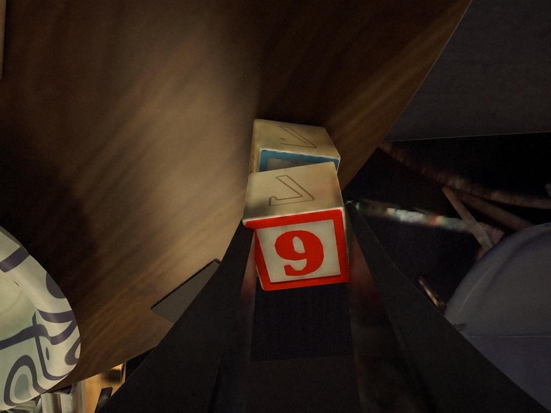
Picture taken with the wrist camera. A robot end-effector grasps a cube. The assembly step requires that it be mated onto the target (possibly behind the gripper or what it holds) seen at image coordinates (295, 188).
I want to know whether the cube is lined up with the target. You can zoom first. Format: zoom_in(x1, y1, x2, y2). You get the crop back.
zoom_in(200, 110, 380, 290)
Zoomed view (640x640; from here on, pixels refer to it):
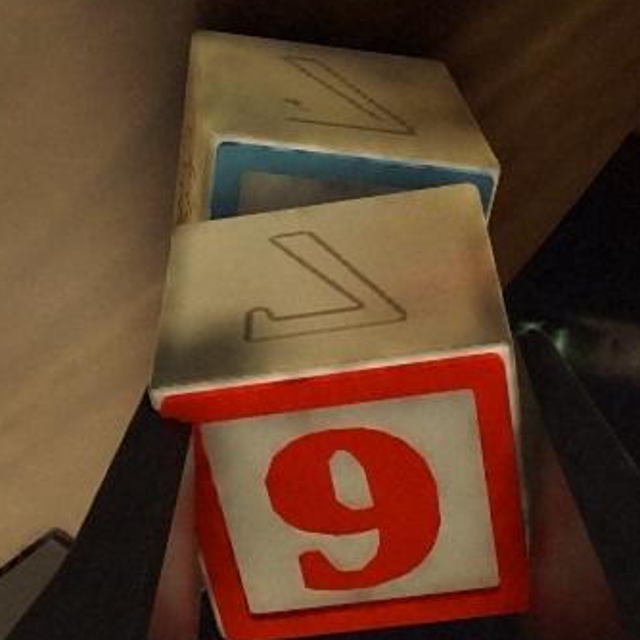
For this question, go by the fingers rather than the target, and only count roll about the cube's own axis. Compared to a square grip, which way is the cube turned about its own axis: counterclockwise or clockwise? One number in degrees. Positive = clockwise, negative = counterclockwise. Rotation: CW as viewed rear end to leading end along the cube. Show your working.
Across its leading end, its midline runs from [204, 347] to [492, 305]
Square in the fingers, that would run from [201, 326] to [492, 327]
So it's rolled about 10° counterclockwise
=> -10
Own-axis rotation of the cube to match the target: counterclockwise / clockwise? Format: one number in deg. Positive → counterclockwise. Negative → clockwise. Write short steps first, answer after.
Across its leading end, its midline runs from [204, 347] to [492, 305]
Matched to the target, that would run from [202, 307] to [488, 346]
So it's rolled about 19° counterclockwise
=> -19
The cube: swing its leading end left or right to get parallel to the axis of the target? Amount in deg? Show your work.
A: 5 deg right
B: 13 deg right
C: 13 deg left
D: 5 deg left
Leading end at [346, 326]
20 mm back along its center line: [352, 452]
If it were straight, that would be at [371, 451]
The difference has a component of 19.3 px left
At about 11.09 px/mm, that's 19.3 / 11.09 = 1.7 mm
Its rear end leans asin(1.7 / 20) = 5° that way, so its leading end points right
=> D
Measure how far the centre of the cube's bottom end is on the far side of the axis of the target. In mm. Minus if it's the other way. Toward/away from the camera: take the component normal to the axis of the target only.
2.5
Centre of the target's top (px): [338, 277]
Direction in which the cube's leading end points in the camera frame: [0.02, -0.57, 0.82]
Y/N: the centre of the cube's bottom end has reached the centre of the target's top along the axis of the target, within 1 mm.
No
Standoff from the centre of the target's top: 5.5 mm
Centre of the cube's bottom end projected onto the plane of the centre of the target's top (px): [340, 297]
